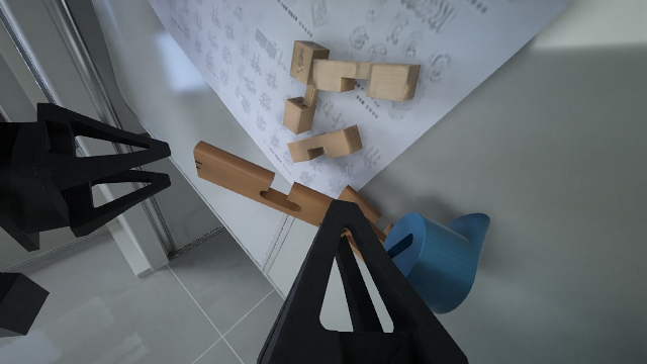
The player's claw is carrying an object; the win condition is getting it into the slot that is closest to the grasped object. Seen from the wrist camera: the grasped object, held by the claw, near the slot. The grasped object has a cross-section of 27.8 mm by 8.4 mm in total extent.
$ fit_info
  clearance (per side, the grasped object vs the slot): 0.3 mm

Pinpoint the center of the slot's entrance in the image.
x=398, y=248
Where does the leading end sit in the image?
x=350, y=224
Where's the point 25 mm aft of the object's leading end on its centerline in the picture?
x=312, y=208
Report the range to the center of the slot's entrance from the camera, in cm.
14.8 cm
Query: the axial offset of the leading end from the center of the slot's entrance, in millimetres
31.9
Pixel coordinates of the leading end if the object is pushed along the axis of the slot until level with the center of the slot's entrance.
x=398, y=248
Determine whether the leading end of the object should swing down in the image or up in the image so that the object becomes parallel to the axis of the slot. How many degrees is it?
3.7 degrees down
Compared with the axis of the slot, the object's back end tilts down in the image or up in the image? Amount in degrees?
3.7 degrees down
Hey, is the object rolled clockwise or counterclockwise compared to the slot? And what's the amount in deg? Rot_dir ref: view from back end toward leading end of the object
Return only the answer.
7.9 degrees clockwise
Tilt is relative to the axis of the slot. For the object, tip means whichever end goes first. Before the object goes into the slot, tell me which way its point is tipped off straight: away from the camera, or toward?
Away
